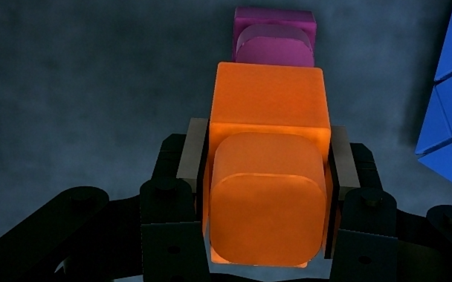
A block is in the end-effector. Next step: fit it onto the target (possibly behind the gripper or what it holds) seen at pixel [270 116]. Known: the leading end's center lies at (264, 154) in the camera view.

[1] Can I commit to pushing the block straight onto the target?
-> Not yet. Tilt the block's rear end 8° nearer to the camera, pivoting on its leading end. Move the block 2.5 mm to the right and 1.8 mm further from the camera. Then push it straight on.
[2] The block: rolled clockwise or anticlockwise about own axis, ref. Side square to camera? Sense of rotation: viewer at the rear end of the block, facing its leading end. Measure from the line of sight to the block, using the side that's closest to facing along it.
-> clockwise
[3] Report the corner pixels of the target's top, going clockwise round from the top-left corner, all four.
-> (236, 34), (318, 39), (300, 191), (227, 186)
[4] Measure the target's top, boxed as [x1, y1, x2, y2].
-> [227, 34, 318, 191]
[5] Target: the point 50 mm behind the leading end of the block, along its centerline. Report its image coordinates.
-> (264, 256)
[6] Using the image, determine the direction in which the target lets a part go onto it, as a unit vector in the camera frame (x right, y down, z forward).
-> [0.01, -0.44, 0.90]
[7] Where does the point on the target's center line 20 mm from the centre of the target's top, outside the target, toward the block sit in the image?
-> (271, 138)
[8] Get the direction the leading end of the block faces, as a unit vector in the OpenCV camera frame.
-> [0.02, -0.55, 0.83]
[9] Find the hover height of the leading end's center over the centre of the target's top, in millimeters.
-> 37.1 mm
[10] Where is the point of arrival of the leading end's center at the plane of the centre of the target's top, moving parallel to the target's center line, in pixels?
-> (263, 112)
